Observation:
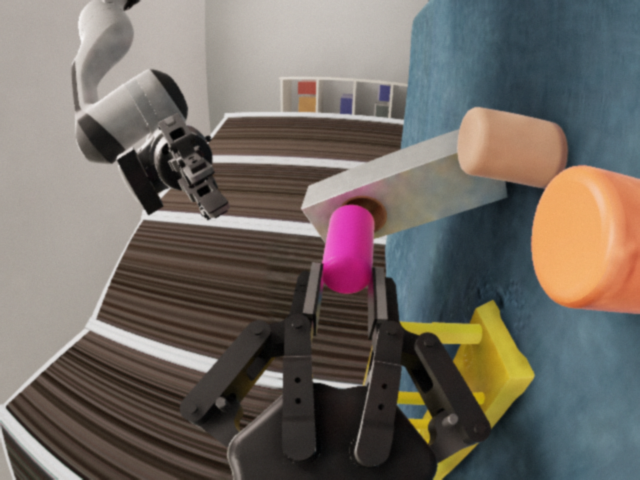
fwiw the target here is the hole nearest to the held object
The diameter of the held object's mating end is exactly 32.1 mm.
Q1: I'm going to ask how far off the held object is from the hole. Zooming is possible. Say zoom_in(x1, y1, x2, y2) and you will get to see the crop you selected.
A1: zoom_in(280, 150, 440, 310)
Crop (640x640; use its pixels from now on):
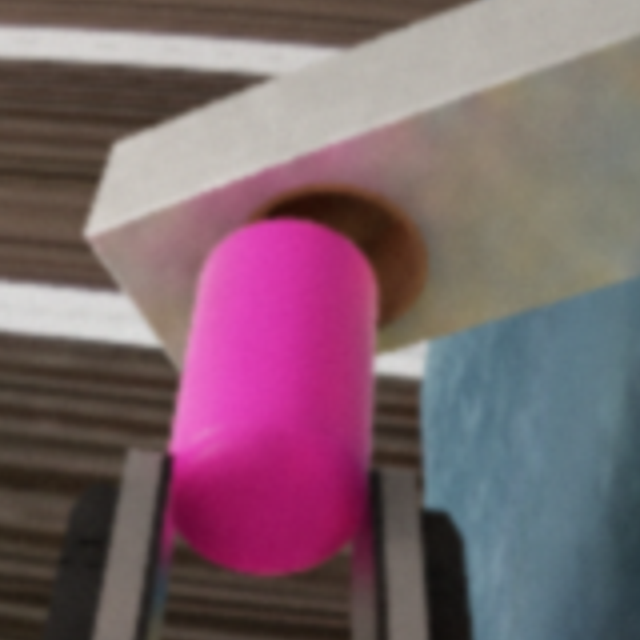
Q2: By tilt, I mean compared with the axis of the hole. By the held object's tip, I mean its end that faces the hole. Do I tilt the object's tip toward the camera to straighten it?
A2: Yes.
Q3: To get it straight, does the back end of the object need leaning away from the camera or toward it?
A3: Away from the camera
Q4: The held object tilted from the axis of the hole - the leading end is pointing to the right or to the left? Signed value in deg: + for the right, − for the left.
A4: -1
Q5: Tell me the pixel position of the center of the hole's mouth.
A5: [329, 266]
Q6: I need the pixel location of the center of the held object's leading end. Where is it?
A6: [288, 294]
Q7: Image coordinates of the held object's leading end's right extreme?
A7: [376, 300]
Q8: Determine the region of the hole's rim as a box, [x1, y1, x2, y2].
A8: [242, 191, 418, 333]
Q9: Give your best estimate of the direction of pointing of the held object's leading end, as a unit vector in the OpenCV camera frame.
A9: [0.13, -0.61, 0.78]
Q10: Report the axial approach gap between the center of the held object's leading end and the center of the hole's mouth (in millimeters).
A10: 11.5
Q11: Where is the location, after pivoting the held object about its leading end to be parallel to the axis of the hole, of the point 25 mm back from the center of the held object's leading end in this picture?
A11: [278, 391]
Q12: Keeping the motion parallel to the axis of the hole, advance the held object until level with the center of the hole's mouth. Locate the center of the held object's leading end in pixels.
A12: [291, 256]
